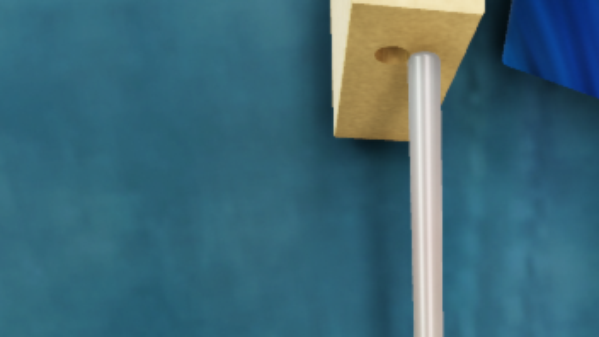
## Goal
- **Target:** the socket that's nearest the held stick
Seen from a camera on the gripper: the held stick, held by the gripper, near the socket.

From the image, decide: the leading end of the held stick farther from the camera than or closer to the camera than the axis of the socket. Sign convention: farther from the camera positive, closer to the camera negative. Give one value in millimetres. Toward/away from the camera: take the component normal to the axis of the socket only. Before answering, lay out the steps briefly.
Leading end at (424,55), socket at (392,55)
Gap along the axis ≈ 2.0 mm
Pushed straight in, it lands at (423,43)
Its miss has a component of 12.0 px closer to the camera
Scale that way ≈ 2.83 px/mm
Offset = 12.0 / 2.83 = 4.2 mm
So: -4.2
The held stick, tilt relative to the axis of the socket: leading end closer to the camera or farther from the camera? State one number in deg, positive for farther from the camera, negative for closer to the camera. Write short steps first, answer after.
Leading end at (424,55)
30 mm back along its center line: (426,233)
If it were straight, that would be at (425,229)
The difference has a component of 5.7 px farther from the camera
At about 1.36 px/mm, that's 5.7 / 1.36 = 4.2 mm
Its rear end leans asin(4.2 / 30) = 8° that way, so its leading end points closer to the camera
So: -8
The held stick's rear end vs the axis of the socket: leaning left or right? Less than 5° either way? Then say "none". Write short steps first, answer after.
Leading end at (424,55)
30 mm back along its center line: (426,233)
If it were straight, that would be at (425,229)
The difference has a component of 1.8 px right
At about 5.34 px/mm, that's 1.8 / 5.34 = 0.3 mm
Its rear end leans asin(0.3 / 30) = 1° that way, so its leading end points left
So: none
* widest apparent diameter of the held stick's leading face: 33 px
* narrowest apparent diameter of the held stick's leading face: 12 px
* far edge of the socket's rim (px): (392,64)
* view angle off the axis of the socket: 65°
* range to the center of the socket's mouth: 15.1 cm
